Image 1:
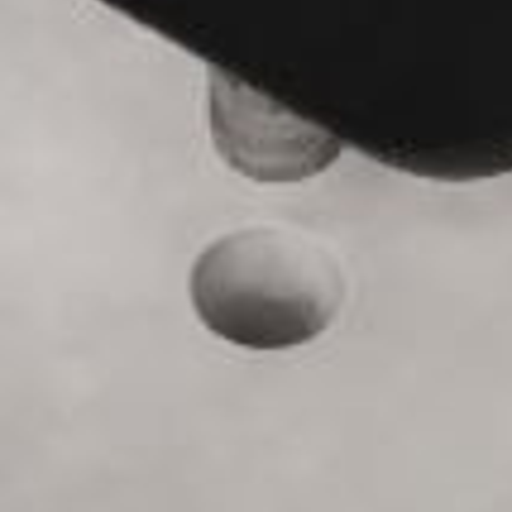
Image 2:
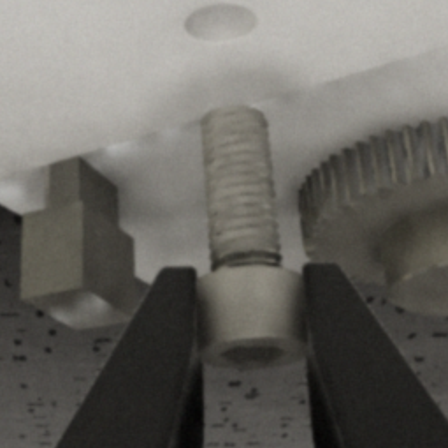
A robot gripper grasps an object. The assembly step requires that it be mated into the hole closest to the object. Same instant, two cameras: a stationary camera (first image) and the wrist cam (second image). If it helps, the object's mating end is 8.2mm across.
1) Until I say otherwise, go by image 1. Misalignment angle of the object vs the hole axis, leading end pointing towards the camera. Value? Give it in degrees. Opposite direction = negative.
0
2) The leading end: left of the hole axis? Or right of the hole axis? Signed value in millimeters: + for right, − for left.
0.6
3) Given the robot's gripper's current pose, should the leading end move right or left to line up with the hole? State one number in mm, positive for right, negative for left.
-0.6
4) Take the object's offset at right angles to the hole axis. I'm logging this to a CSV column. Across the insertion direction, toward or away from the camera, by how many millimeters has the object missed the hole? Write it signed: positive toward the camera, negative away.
-2.0
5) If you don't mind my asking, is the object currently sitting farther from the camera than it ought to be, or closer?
farther
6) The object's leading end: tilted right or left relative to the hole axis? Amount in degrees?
0°
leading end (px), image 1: x=279, y=127
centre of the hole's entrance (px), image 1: x=267, y=284
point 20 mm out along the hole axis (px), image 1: x=268, y=73
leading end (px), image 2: x=233, y=120
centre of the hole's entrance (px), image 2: x=221, y=24
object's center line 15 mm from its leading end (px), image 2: x=244, y=237
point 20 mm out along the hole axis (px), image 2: x=232, y=170
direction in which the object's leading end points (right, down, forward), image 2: [-0.02, -0.86, 0.51]
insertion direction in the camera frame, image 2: [-0.01, -0.86, 0.52]
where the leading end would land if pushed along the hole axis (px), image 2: x=226, y=32
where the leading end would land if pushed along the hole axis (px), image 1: x=278, y=258
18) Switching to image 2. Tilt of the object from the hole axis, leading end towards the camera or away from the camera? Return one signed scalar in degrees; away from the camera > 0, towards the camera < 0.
0
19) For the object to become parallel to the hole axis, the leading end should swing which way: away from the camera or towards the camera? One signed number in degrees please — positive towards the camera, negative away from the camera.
0
